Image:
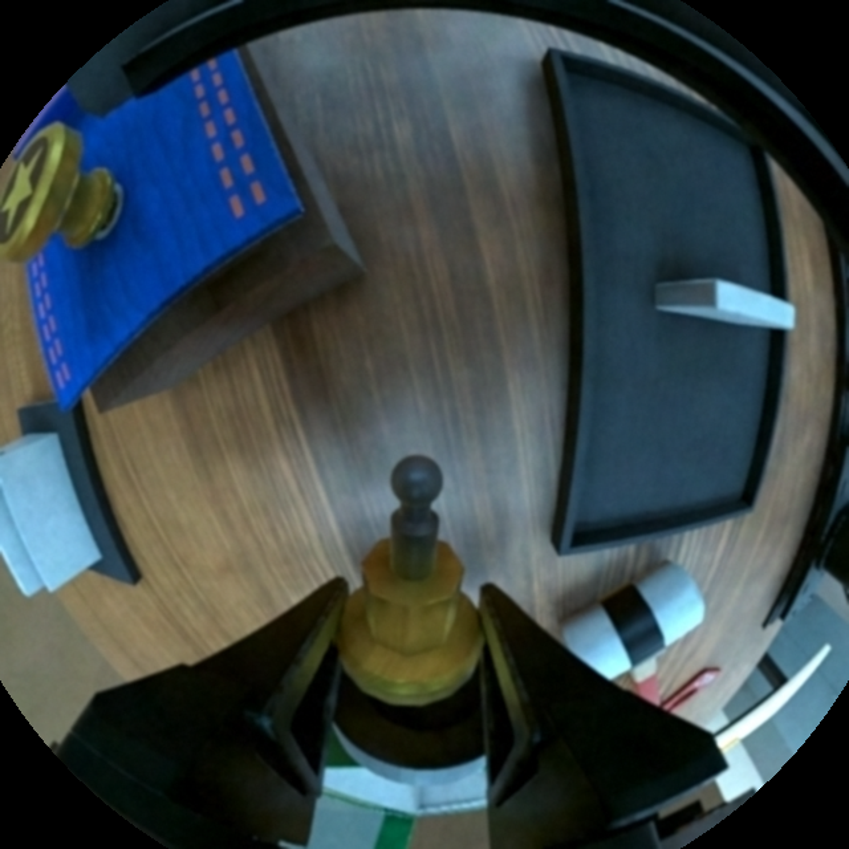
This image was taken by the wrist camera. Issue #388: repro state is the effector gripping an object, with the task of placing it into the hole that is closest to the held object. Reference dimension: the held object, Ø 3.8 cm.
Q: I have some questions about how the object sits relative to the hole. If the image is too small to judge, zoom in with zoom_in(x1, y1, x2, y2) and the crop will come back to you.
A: zoom_in(170, 389, 630, 849)
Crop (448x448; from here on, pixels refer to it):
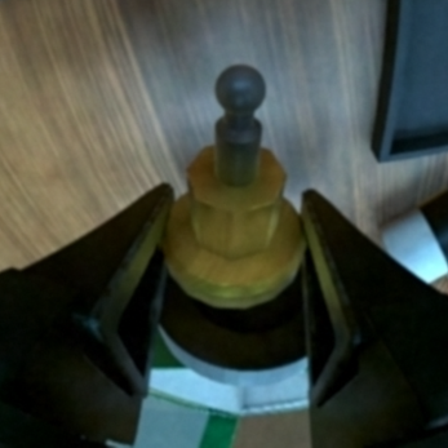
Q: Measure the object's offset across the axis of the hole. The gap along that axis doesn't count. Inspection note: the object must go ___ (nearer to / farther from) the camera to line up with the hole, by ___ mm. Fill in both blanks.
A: Farther from, 4 mm
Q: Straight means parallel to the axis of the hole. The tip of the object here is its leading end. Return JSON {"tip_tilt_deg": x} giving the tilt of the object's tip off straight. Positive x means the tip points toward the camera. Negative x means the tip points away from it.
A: {"tip_tilt_deg": -8.5}
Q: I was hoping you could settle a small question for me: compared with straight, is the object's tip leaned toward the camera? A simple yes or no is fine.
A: No
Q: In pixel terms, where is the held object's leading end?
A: [233, 247]
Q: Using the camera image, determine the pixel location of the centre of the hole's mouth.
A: [249, 282]
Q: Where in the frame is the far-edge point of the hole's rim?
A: [250, 239]
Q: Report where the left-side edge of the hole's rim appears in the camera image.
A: [189, 277]
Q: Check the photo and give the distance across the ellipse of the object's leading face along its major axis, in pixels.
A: 136
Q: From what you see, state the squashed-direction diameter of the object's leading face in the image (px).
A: 111
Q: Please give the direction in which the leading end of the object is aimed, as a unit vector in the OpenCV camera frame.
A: [-0.05, 0.90, 0.42]
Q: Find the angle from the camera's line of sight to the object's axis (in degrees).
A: 28.3
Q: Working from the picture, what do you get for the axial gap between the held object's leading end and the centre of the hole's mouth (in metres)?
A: 0.027
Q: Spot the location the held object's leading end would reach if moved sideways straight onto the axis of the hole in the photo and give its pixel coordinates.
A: [253, 237]
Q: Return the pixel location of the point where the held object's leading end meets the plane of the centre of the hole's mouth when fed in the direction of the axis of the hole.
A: [232, 291]
